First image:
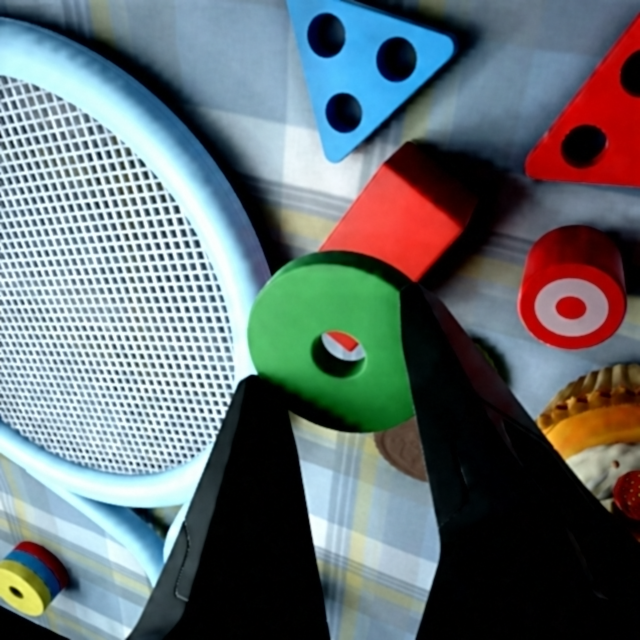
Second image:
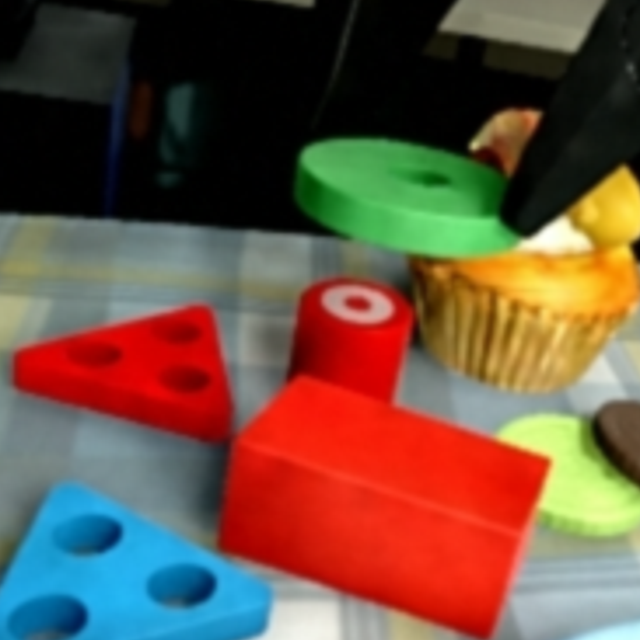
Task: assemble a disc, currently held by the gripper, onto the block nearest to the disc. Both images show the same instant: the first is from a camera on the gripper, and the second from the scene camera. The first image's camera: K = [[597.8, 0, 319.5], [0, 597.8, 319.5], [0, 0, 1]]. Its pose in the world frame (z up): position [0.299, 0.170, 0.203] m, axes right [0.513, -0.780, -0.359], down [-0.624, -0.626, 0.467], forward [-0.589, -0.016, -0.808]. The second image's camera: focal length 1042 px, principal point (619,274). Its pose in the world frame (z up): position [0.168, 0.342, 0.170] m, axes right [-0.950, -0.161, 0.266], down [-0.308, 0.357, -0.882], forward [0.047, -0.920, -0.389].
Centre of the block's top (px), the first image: (365,267)
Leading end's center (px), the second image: (412,213)
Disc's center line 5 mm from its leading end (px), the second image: (416,189)
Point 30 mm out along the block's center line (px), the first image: (331,312)
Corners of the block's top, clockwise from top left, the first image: (383,160), (467,228), (350,355), (280,299)
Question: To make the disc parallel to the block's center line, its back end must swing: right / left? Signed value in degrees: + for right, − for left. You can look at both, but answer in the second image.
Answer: 1
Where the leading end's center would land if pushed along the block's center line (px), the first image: (399,258)
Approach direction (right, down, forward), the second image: [-0.27, 0.88, 0.39]
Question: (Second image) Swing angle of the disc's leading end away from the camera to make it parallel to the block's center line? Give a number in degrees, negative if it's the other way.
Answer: 4
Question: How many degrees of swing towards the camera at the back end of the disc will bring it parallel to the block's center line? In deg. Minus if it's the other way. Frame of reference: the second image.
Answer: 4
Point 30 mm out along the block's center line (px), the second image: (431,320)
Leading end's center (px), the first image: (347,337)
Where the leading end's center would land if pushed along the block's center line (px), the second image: (369,418)
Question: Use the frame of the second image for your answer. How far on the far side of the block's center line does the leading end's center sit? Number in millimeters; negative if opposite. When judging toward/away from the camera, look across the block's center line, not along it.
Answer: 8.2
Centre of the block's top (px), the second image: (402,446)
